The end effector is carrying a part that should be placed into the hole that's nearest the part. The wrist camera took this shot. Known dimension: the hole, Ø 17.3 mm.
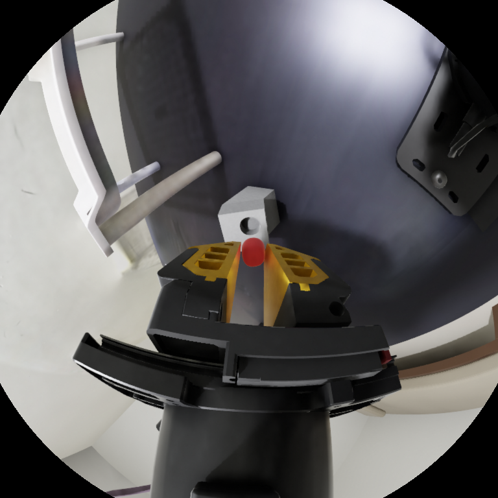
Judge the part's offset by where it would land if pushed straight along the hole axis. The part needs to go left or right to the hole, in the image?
Left
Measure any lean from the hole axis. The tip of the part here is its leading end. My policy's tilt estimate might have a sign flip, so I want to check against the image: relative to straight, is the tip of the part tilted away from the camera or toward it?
The tip is tilted away from the camera.
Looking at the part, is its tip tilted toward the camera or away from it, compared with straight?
away
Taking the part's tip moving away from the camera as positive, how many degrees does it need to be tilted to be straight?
-11°
